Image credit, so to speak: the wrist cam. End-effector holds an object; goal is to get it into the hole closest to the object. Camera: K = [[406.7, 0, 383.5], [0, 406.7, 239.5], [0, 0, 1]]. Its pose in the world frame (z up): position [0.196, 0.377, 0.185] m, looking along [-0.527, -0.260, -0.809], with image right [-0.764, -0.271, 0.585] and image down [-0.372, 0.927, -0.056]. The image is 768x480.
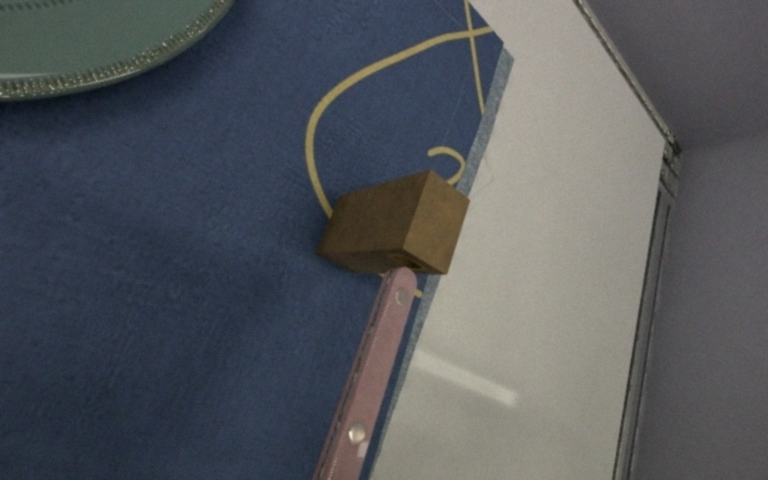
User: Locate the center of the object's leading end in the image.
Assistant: (404, 270)
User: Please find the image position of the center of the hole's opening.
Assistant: (406, 262)
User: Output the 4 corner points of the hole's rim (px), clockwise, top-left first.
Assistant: (388, 255), (402, 255), (424, 268), (410, 268)
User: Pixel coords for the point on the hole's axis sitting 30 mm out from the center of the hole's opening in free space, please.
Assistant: (380, 335)
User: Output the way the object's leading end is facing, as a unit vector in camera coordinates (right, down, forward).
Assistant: [0.31, -0.82, 0.48]
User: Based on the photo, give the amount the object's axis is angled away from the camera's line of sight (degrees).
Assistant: 65°
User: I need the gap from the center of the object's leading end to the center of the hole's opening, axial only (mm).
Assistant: 4.6 mm
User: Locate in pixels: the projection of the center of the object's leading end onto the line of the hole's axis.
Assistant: (402, 272)
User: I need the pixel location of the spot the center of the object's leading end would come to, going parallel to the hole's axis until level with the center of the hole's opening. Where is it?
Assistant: (407, 259)
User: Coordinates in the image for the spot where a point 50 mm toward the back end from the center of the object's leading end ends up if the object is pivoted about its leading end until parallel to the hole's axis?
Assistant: (357, 404)
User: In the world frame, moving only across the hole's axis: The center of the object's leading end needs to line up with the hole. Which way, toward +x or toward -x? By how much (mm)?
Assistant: -x, 2.6 mm
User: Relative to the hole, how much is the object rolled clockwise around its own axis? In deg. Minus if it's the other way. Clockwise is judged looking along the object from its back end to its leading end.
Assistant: 2
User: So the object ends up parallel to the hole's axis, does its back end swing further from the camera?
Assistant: yes
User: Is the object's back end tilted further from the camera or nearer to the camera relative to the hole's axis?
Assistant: nearer
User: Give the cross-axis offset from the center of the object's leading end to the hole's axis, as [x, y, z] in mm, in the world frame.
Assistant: [-2.6, 0.2, -4.0]
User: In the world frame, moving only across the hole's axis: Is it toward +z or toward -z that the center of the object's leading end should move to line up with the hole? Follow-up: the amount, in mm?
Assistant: -z, 4.0 mm
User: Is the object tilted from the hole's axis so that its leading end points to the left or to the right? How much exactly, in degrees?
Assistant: left, 1°
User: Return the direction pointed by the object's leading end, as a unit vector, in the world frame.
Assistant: [-0.18, -0.97, -0.16]
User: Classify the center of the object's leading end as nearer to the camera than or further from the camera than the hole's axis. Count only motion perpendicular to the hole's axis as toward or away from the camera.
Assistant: nearer
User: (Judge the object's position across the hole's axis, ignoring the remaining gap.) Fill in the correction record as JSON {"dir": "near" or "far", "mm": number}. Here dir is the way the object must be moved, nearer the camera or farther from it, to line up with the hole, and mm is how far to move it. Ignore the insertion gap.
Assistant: {"dir": "far", "mm": 4.8}
